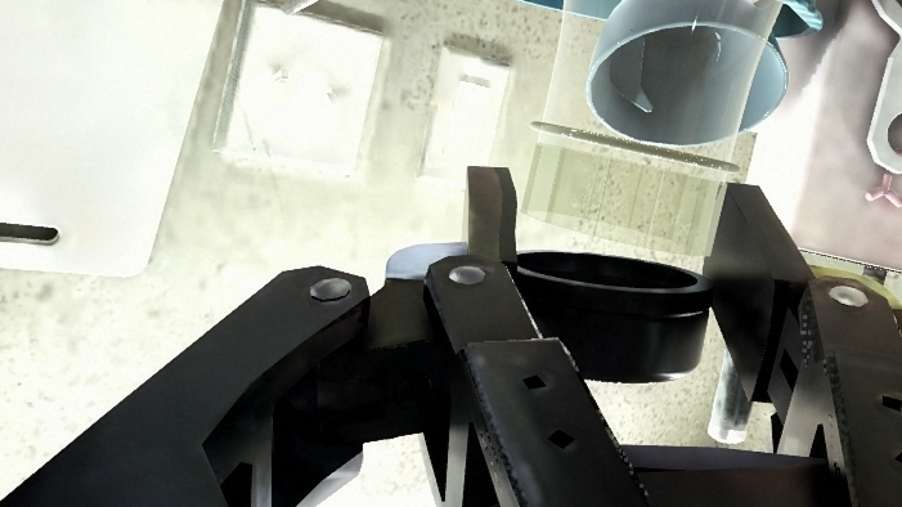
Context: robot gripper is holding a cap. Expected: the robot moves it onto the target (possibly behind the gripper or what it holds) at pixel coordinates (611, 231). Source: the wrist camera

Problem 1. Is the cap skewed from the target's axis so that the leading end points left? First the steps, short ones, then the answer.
Leading end at [603, 268]
10 mm back along its center line: [597, 323]
If it were straight, that would be at [590, 322]
The difference has a component of 6.7 px right
At about 5.59 px/mm, that's 6.7 / 5.59 = 1.2 mm
Its tail end leans asin(1.2 / 10) = 7° that way, so its leading end points left
Final answer: yes
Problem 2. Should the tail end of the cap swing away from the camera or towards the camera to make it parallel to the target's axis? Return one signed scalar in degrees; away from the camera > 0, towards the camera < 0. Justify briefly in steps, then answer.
Leading end at [603, 268]
10 mm back along its center line: [597, 323]
If it were straight, that would be at [590, 322]
The difference has a component of 0.3 px away from the camera
At about 1.01 px/mm, that's 0.3 / 1.01 = 0.3 mm
Its tail end leans asin(0.3 / 10) = 2° that way, so its leading end points towards the camera
Final answer: -2
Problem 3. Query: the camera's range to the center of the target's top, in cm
17.1 cm
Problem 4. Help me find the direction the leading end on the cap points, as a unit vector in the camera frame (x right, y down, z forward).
[0.10, -0.99, -0.06]
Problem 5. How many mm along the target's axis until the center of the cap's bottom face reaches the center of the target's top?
6.9 mm
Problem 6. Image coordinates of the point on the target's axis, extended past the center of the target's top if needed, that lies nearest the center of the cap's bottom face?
[603, 268]
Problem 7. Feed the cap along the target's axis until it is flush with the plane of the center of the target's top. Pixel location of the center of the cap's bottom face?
[611, 231]
